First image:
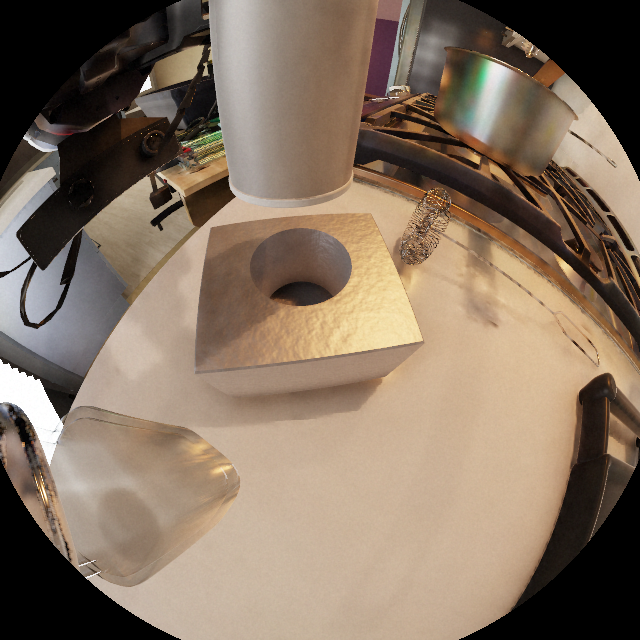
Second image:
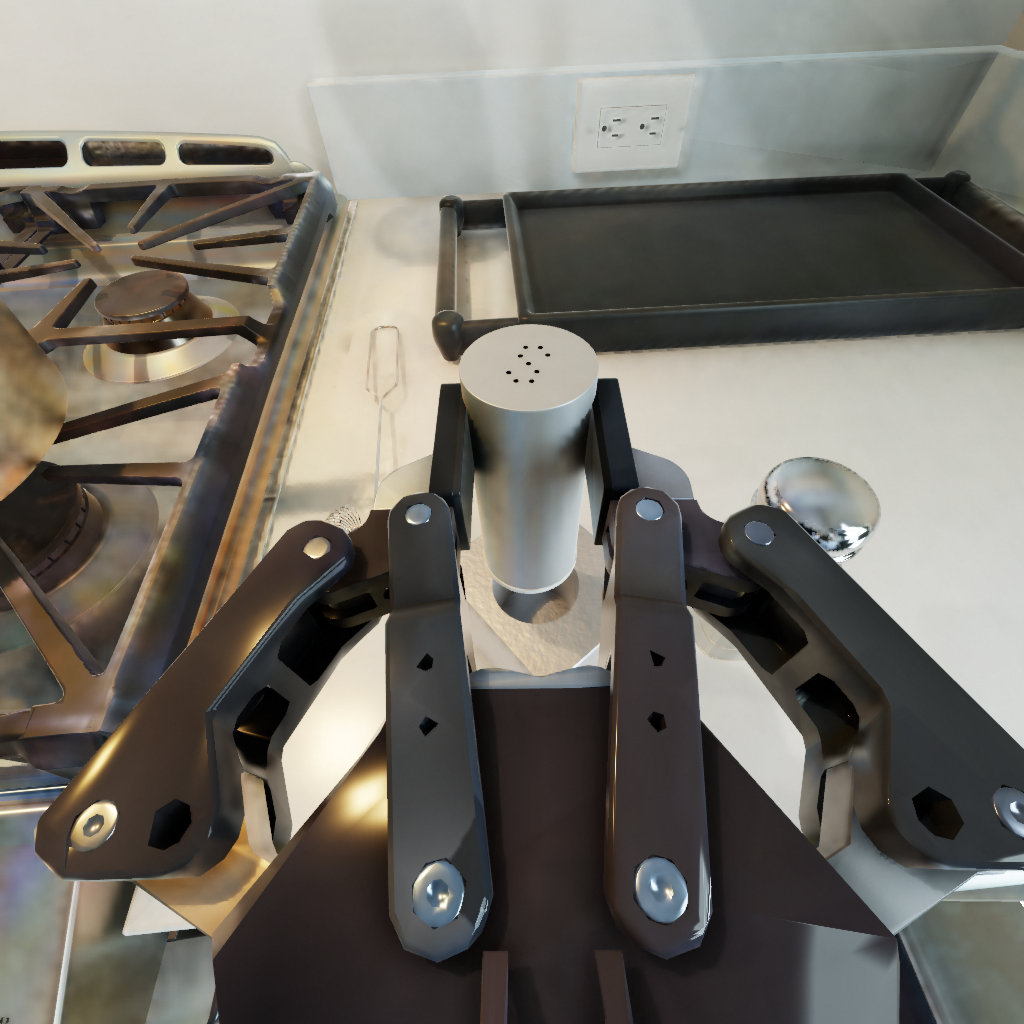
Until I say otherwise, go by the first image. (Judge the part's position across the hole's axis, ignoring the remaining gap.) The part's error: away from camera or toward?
Away from the camera.
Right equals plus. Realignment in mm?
2 mm
